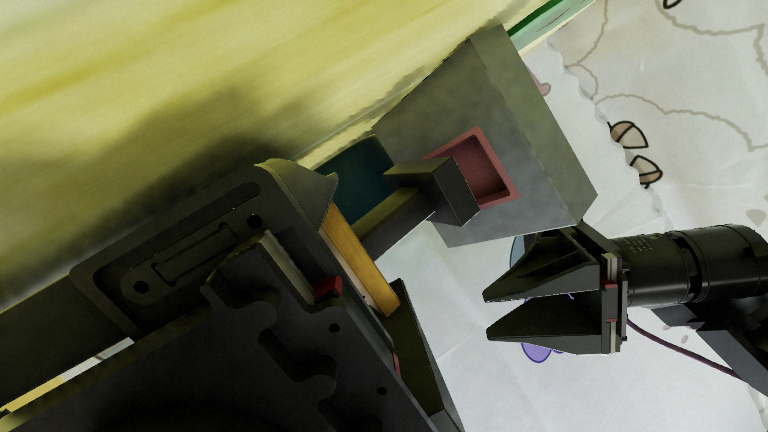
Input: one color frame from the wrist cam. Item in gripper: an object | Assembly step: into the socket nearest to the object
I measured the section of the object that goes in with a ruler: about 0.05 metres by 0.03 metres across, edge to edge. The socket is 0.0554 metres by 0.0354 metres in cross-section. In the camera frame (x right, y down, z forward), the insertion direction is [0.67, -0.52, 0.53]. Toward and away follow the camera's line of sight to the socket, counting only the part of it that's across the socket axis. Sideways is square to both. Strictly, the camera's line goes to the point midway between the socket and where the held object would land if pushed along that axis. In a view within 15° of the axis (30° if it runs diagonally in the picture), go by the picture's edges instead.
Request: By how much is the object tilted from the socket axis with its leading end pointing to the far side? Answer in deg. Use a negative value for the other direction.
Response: -14

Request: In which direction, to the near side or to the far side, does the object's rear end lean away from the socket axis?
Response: Far side

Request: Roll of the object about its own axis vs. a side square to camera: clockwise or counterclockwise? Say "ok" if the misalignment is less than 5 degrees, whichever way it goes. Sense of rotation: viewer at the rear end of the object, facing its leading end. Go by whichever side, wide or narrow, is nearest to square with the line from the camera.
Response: Clockwise

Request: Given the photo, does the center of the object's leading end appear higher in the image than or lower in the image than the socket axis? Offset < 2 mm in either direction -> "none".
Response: Higher

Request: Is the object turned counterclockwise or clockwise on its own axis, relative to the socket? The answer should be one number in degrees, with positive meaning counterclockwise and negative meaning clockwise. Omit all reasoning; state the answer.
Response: -11

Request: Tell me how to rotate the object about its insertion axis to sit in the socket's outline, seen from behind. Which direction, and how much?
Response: Counterclockwise, 11 degrees

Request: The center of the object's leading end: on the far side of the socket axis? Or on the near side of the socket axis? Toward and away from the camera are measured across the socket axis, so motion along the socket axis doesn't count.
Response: Near side

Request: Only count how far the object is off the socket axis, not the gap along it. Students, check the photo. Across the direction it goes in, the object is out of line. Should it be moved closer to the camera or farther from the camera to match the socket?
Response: Farther

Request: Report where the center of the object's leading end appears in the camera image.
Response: (436, 183)

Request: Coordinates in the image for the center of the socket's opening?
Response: (454, 181)

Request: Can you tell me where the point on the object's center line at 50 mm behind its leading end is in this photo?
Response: (362, 243)

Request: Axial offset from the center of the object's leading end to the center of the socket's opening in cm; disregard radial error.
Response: 1.7 cm

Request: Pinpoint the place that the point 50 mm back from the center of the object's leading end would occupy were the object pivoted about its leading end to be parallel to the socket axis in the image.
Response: (369, 237)

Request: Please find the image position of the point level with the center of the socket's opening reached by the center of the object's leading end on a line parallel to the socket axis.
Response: (455, 168)

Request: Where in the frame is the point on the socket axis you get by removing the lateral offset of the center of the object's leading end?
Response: (437, 196)
